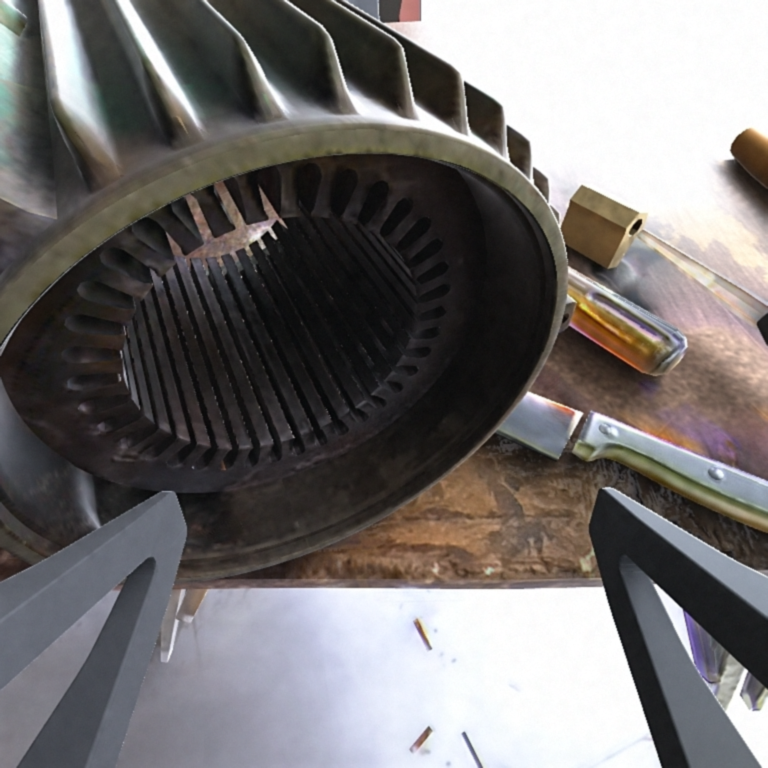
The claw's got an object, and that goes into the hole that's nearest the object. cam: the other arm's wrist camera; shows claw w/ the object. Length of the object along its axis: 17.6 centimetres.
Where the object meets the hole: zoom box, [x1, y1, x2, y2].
[600, 190, 700, 290]
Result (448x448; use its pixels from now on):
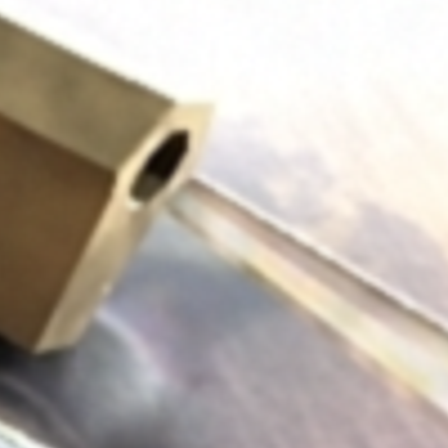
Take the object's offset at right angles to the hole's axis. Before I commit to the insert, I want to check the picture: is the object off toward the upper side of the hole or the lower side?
It's off toward the lower side in the picture.
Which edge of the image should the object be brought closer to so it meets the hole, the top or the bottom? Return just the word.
top
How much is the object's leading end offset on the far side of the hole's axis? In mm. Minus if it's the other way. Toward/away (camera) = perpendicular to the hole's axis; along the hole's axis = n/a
4.4
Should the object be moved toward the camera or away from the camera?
toward the camera
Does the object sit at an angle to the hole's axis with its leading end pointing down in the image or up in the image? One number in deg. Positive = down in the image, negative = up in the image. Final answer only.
-6
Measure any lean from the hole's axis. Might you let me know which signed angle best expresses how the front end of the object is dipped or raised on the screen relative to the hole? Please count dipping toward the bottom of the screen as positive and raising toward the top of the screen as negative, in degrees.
-6°
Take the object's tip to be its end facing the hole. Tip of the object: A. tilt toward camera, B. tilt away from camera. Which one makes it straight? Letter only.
A
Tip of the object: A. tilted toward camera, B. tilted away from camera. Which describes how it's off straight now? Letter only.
B
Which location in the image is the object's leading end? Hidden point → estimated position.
[185, 194]
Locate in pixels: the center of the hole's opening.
[158, 169]
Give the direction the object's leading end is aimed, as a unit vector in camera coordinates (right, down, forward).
[-0.43, -0.70, 0.58]
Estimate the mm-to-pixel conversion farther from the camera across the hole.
2.8
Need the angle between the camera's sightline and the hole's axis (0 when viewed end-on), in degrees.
68 degrees
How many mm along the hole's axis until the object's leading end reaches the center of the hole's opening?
3.4 mm
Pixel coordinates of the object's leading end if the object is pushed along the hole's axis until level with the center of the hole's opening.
[163, 183]
